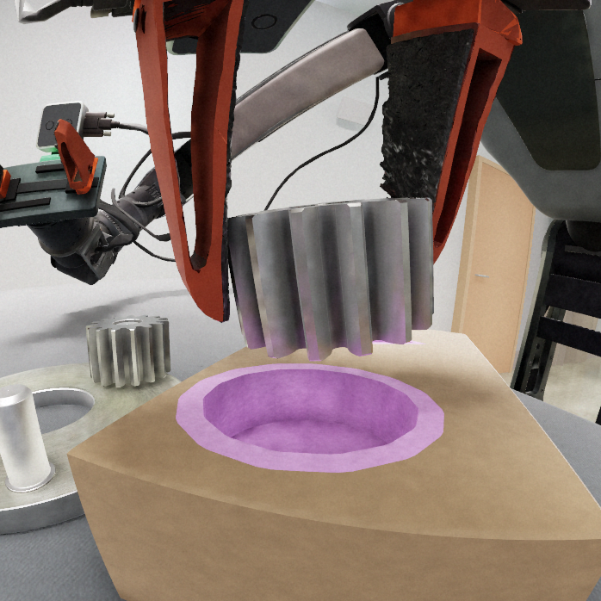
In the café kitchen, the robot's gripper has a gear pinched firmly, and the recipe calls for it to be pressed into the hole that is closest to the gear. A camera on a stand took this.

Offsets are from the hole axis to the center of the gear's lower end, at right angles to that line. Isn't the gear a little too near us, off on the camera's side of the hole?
No

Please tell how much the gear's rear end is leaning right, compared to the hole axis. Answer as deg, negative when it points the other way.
-10

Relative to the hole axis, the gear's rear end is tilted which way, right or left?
left

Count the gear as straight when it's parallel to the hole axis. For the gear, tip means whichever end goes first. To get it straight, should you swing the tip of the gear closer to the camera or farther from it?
closer

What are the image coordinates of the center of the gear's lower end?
(337, 319)

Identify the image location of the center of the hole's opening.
(310, 400)

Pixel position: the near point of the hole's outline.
(304, 454)

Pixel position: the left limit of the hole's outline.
(206, 393)

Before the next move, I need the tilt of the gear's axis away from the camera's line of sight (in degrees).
71 degrees

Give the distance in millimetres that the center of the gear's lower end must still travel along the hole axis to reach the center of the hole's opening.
16.4 mm

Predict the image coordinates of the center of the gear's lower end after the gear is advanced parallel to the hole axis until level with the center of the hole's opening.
(332, 389)
